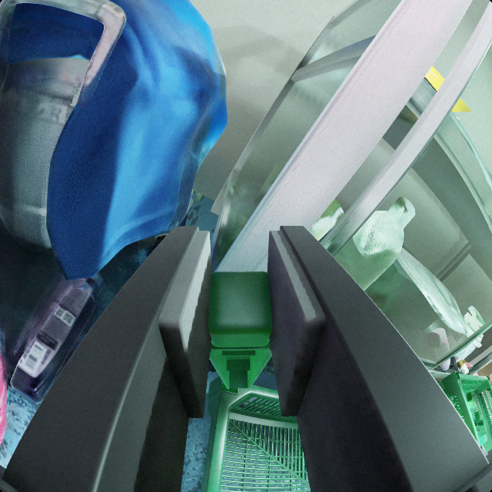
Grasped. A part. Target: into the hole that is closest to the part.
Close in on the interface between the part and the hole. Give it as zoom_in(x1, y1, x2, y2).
zoom_in(220, 340, 320, 440)
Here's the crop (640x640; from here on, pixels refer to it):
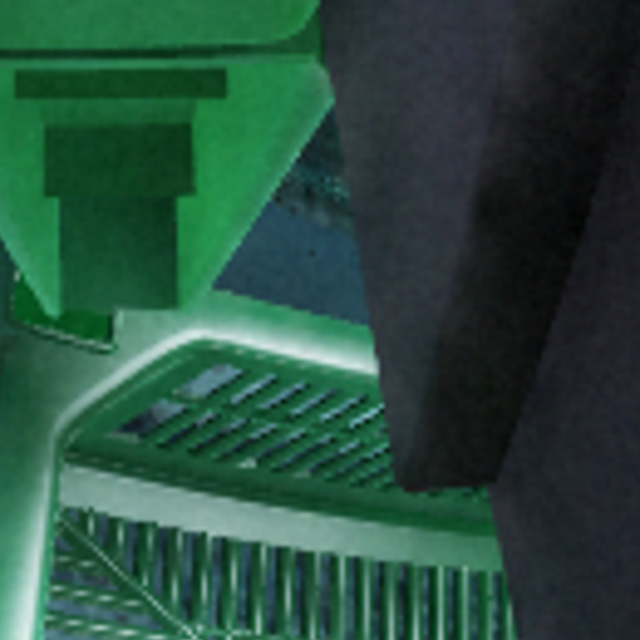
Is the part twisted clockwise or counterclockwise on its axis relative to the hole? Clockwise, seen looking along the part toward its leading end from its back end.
counterclockwise
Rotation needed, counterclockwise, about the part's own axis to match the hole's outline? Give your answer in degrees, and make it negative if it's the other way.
-11
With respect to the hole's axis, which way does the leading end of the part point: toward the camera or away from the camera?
away
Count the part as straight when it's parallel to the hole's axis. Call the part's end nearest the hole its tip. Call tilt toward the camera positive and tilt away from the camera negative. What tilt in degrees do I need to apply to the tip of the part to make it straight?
+30°
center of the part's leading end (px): [118, 260]
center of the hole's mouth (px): [68, 283]
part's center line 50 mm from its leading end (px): [118, 221]
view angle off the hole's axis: 32°
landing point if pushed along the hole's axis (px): [66, 291]
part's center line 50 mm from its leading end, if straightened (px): [291, 151]
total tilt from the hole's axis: 31°
